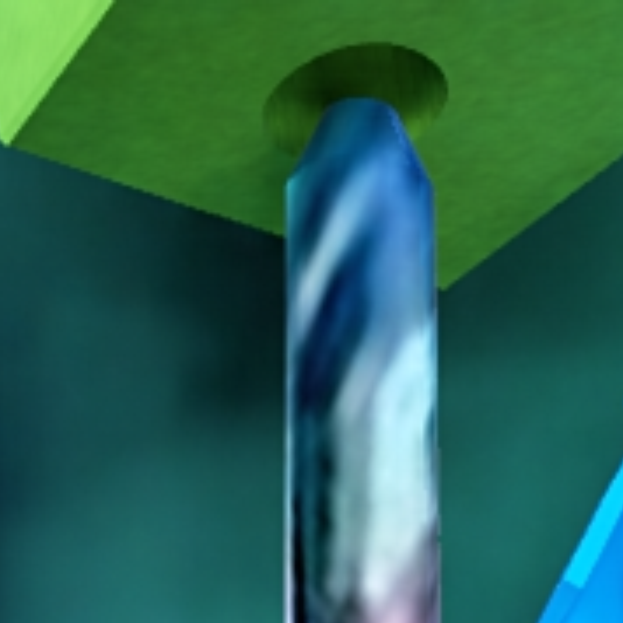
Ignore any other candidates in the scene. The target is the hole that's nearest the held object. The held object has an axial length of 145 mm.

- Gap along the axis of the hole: 1.9 mm
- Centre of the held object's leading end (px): (360, 116)
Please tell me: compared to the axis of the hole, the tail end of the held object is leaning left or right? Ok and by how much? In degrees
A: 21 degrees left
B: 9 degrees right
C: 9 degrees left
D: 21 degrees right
C
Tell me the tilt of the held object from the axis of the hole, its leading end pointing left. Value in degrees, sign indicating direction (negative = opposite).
-9
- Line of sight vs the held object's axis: 58 degrees
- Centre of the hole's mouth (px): (354, 108)
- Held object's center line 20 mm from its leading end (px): (361, 375)
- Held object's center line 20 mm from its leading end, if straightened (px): (398, 369)
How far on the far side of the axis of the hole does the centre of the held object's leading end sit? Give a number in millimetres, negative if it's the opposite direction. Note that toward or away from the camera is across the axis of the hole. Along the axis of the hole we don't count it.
-1.9
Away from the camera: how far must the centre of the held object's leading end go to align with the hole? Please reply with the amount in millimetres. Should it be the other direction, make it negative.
1.9
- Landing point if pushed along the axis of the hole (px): (356, 91)
